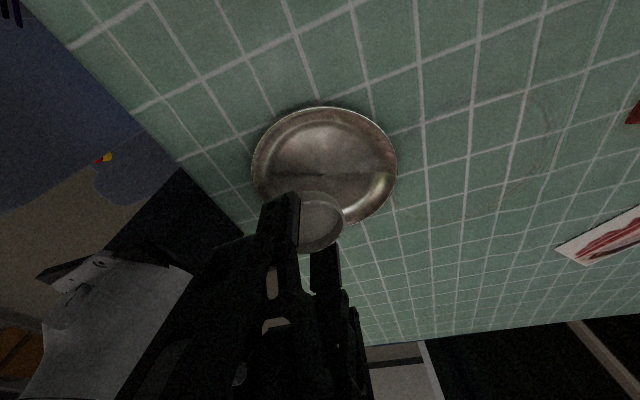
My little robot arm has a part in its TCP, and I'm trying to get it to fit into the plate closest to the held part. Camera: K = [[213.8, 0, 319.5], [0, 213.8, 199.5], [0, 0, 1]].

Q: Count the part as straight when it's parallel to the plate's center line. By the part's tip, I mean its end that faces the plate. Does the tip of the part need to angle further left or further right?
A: Further right
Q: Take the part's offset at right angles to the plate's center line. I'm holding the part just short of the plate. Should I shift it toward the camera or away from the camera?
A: I should shift it away from the camera.
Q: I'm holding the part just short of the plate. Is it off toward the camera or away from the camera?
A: It's off toward the camera.
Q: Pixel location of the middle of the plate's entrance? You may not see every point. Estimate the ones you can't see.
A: x=323, y=182
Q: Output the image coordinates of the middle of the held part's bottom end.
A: x=306, y=219
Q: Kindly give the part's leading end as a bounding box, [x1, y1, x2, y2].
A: [269, 190, 340, 243]
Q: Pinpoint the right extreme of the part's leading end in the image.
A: x=340, y=214
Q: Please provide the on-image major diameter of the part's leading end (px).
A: 72
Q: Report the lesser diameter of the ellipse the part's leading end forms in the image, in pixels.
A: 51
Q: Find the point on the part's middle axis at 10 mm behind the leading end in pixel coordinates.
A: x=309, y=228
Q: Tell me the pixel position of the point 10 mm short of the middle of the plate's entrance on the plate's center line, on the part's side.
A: x=323, y=188
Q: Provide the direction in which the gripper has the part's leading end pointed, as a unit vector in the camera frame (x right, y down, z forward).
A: [-0.23, -0.62, 0.75]
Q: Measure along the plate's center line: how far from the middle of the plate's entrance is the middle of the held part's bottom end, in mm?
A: 58 mm
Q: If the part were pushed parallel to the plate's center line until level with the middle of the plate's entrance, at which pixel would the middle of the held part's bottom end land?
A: x=308, y=175
